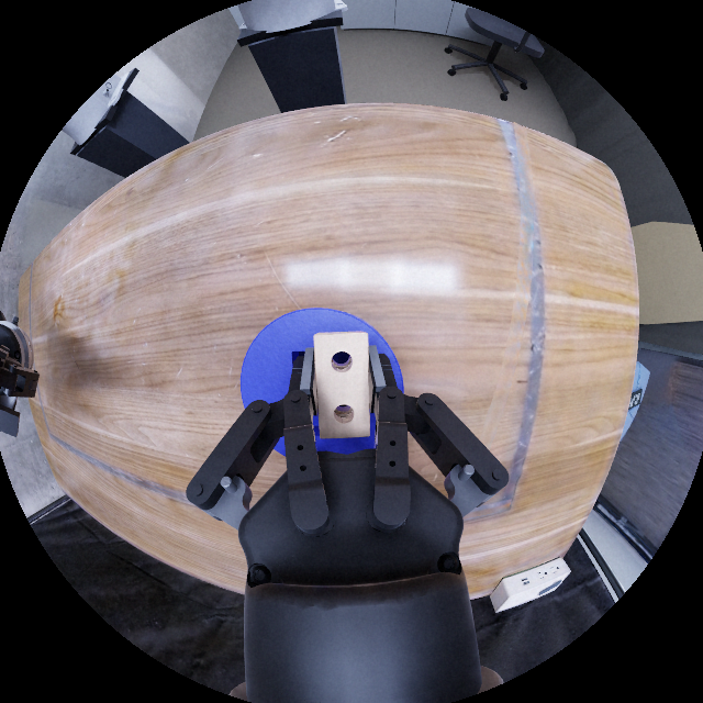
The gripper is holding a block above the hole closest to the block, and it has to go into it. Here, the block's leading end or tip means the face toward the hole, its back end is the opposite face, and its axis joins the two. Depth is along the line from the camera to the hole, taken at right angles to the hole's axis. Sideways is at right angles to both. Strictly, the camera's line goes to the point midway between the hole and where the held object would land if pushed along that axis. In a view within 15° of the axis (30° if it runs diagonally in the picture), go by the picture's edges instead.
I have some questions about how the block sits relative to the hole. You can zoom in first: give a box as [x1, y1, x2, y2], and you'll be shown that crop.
[230, 220, 470, 460]
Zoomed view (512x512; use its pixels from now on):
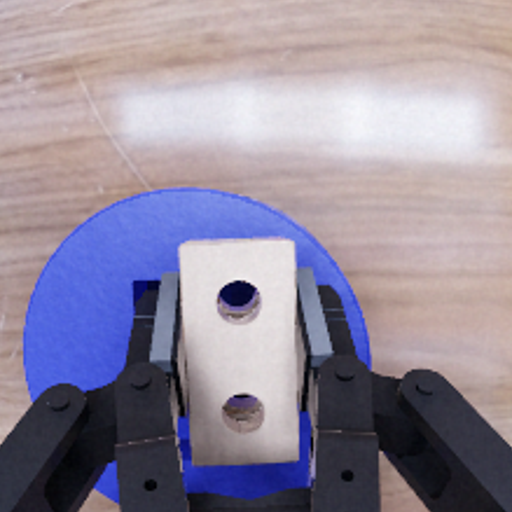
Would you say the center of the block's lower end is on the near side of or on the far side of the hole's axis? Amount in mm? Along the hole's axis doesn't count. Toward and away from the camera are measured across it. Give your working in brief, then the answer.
Leading end at [238, 335], hole at [186, 374]
Gap along the axis ≈ 3.6 mm
Pushed straight in, it lands at [239, 333]
Its miss has a component of 62.0 px to the near side
Scale that way ≈ 2.91 px/mm
Offset = 62.0 / 2.91 = 21.3 mm
Final answer: 21.3 mm to the near side
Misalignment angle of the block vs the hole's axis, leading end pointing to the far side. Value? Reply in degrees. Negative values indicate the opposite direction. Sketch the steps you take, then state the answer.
Leading end at [238, 335]
30 mm back along its center line: [241, 360]
If it were straight, that would be at [226, 363]
The difference has a component of 9.5 px to the near side
At about 3.66 px/mm, that's 9.5 / 3.66 = 2.6 mm
Its back end leans asin(2.6 / 30) = 5° that way, so its leading end points to the far side
Final answer: 5
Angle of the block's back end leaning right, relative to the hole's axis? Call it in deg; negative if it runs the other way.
6
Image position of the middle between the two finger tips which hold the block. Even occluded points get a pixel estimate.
[238, 308]
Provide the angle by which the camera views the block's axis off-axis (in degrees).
12
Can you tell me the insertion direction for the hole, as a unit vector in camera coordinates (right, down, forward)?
[0.07, -0.14, 0.99]
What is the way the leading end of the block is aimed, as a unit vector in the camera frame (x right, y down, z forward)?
[-0.06, -0.11, 0.99]
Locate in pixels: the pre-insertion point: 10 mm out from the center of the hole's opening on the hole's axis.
[180, 383]
